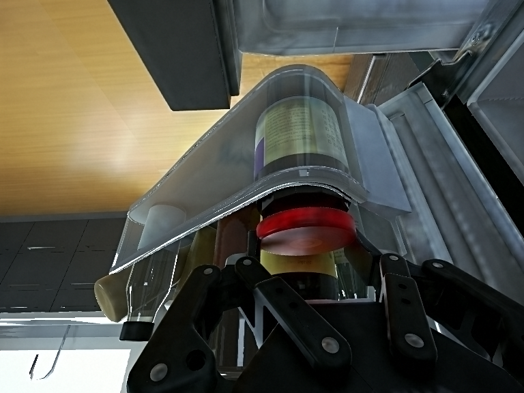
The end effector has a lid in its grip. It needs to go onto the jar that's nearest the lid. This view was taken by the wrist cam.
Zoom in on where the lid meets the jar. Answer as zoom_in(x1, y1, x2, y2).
zoom_in(200, 110, 370, 280)
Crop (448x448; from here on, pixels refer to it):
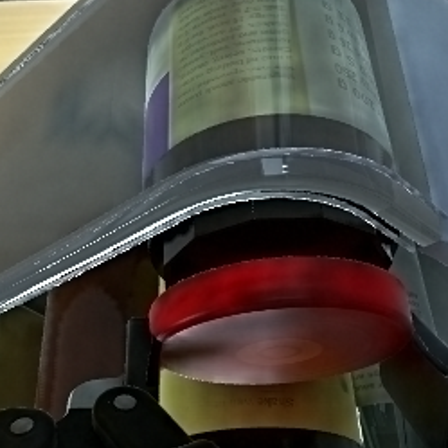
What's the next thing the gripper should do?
Swing the lid's back end 3° nearer to the camera, pivoting on its leading end. Shift the lid 1 mm to the right and 5 mm nearer to the camera. Then guide it straight on.
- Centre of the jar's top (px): (274, 279)
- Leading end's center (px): (274, 310)
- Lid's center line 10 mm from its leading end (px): (278, 348)
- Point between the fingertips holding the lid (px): (263, 340)
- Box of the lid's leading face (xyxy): [148, 254, 405, 349]
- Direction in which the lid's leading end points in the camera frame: [-0.02, -0.88, 0.48]
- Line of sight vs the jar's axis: 63°
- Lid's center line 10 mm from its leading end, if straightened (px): (278, 347)
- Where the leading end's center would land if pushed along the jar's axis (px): (271, 287)
